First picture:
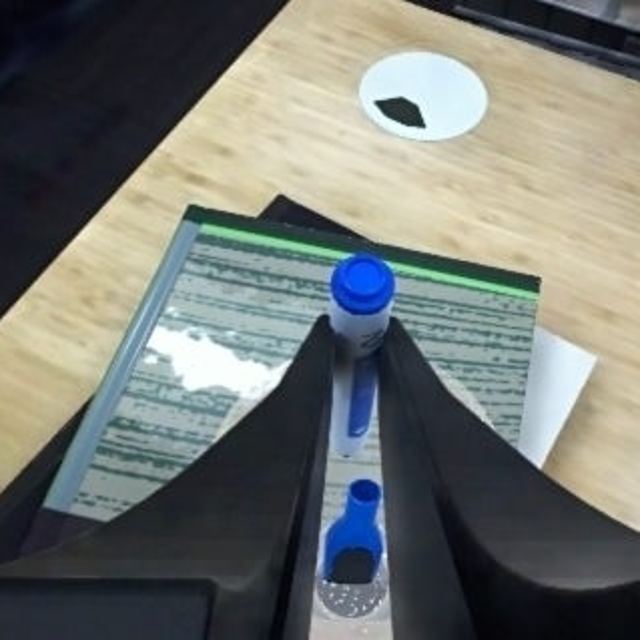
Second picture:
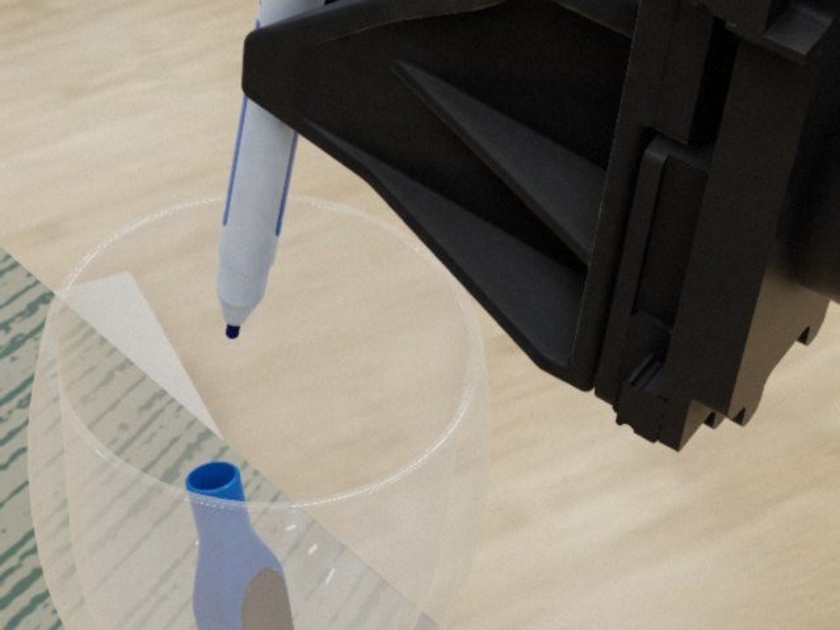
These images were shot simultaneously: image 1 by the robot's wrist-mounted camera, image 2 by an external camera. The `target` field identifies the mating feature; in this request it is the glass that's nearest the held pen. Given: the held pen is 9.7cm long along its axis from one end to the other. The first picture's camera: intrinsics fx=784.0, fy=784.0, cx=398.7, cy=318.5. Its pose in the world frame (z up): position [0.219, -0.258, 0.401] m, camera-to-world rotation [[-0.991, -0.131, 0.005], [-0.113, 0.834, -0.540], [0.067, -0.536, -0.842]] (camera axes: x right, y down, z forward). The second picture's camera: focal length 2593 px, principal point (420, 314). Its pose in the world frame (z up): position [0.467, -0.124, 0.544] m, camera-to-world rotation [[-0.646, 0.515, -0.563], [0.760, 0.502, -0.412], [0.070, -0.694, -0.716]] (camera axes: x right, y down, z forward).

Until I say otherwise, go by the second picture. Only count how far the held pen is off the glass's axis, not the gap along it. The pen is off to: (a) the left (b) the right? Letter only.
a

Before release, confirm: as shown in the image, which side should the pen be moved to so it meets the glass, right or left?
Right

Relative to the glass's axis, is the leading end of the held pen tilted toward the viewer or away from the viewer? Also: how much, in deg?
away, 3 degrees

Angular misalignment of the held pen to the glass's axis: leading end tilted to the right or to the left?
left
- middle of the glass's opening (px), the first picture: (358, 473)
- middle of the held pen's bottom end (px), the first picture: (346, 453)
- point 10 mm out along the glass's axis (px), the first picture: (359, 458)
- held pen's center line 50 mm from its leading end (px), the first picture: (353, 384)
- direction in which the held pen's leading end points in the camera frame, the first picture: [-0.09, 0.44, 0.89]
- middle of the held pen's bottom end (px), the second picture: (231, 336)
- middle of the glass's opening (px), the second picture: (264, 341)
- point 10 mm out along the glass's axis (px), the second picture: (266, 303)
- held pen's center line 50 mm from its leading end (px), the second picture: (267, 139)
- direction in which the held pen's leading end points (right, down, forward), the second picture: [-0.17, 0.66, 0.74]
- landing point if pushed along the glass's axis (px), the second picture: (231, 340)
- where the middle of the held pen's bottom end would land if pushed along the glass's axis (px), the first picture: (346, 455)

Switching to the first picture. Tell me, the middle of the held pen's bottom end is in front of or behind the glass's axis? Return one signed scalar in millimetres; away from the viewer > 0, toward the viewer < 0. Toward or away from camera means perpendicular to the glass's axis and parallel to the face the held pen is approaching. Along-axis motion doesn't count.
5

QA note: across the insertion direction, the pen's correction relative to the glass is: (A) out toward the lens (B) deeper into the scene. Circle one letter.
A
